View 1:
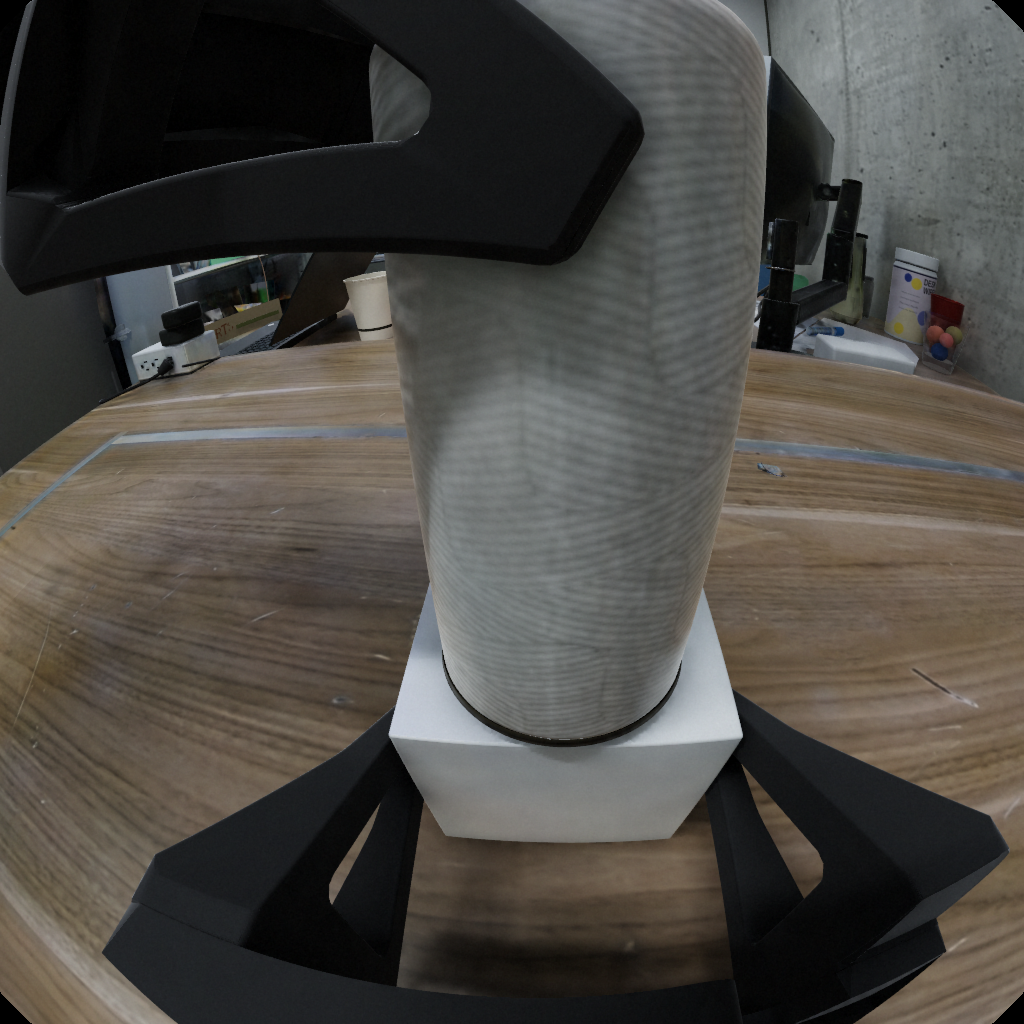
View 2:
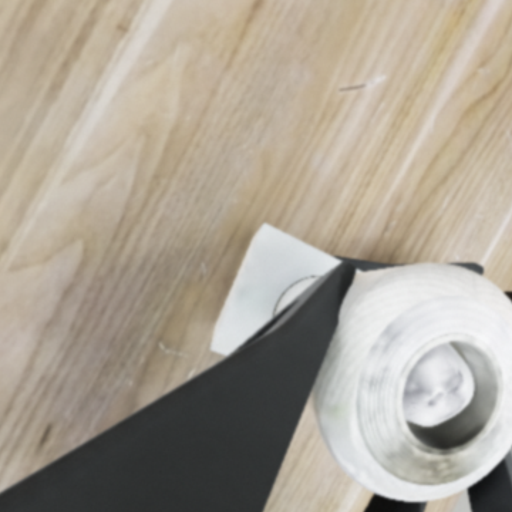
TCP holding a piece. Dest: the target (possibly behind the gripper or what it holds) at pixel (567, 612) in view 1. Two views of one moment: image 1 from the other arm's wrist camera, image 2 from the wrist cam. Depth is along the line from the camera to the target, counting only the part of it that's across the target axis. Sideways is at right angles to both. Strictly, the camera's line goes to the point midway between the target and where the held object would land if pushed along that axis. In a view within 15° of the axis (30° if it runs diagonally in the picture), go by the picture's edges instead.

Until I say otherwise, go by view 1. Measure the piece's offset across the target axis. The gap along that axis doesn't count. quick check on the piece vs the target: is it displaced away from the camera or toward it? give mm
toward the camera, 11.2 mm
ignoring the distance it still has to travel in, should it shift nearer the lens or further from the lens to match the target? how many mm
further from the lens, 11.2 mm
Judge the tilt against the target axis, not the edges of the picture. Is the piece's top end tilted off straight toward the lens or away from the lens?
Away from the lens, 3.5 degrees.
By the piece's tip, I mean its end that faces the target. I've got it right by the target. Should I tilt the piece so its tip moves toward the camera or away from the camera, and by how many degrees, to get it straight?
Tip away from the camera, 3.5°
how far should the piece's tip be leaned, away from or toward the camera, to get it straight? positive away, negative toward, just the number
+3.5°
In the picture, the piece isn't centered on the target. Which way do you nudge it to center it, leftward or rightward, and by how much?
Rightward, 0.7 mm
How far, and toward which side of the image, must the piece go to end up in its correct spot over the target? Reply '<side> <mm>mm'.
right 0.7mm
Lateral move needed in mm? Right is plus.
0.7 mm
